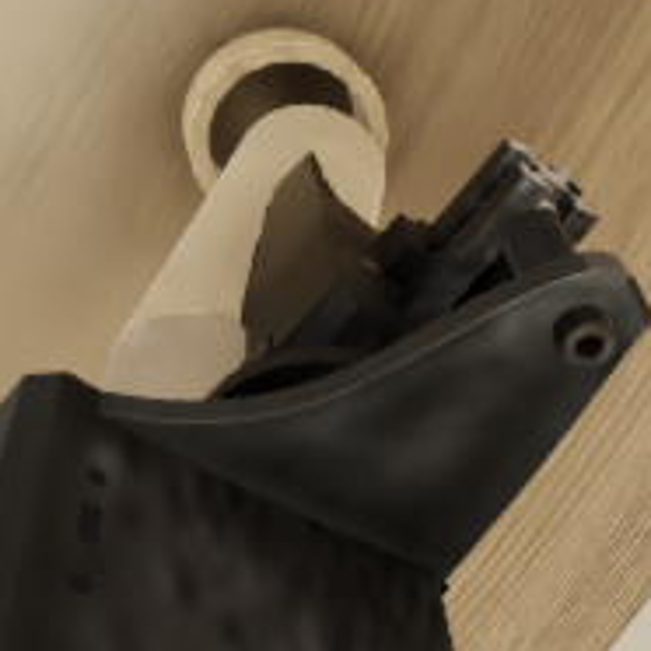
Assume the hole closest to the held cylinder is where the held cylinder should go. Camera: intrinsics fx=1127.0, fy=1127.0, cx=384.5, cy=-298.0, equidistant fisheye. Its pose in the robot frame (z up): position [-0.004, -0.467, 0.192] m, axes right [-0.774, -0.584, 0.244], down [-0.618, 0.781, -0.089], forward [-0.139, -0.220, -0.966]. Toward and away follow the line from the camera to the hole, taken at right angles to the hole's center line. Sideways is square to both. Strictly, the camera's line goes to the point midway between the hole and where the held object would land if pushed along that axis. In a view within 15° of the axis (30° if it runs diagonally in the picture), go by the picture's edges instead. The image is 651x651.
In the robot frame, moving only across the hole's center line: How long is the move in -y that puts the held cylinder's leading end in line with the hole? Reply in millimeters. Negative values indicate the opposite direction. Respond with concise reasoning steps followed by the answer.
Move right ≈ 0.1 mm, along [-0.43, -0.90, 0.00]
Move away from the camera ≈ -4.3 mm, along [-0.90, 0.43, 0.00]
y: 0.1 × -0.9 + -4.3 × 0.43 = -1.9 mm
=> 1.9
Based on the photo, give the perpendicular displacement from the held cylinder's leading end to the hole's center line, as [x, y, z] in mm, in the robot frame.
[3.8, -1.9, 0.0]
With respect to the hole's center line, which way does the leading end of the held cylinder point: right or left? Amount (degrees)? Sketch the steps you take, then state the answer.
Leading end at (309, 174)
50 mm back along its center line: (267, 280)
If it were straight, that would be at (370, 274)
The difference has a component of 91.2 px left
At about 6.55 px/mm, that's 91.2 / 6.55 = 13.9 mm
Its back end leans asin(13.9 / 50) = 16° that way, so its leading end points right
=> 16° right
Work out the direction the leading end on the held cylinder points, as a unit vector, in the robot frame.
[-0.24, -0.20, -0.95]
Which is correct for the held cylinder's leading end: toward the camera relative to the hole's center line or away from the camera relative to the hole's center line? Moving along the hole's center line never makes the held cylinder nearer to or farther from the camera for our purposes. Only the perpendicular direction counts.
Away
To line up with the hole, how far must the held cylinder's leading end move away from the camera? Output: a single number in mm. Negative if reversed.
-4.3
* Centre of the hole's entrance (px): (289, 139)
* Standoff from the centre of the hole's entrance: 11.6 mm
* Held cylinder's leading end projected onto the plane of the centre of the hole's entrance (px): (299, 157)
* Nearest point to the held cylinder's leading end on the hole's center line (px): (299, 156)
